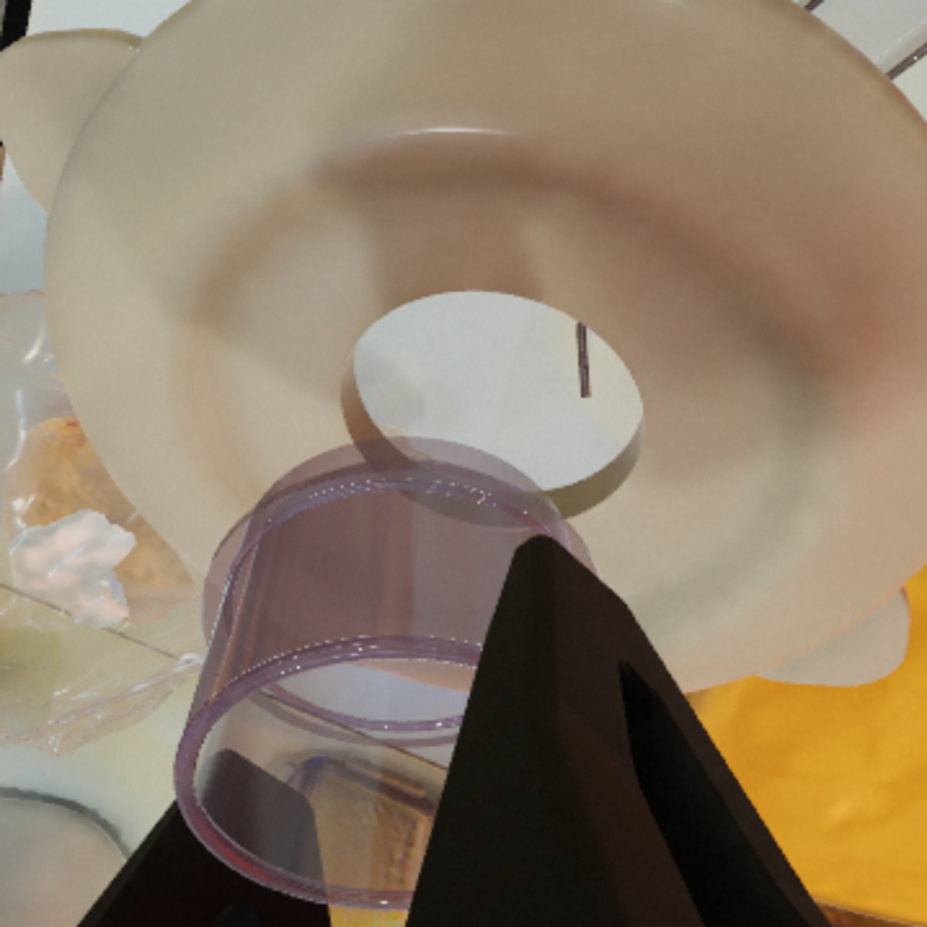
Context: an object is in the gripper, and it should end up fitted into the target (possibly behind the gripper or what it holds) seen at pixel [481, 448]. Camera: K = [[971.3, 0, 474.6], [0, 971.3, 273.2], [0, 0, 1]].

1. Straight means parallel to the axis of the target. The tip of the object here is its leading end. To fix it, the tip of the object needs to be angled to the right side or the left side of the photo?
It needs to be angled to the right side.

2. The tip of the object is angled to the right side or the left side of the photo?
It is angled to the left side.

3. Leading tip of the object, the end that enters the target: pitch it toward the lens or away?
Toward the lens

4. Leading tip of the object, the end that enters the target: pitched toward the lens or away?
Away

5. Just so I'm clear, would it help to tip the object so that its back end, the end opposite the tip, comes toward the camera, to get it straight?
No

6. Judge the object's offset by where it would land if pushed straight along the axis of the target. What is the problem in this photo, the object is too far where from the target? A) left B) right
A

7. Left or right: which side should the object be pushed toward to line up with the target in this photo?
right
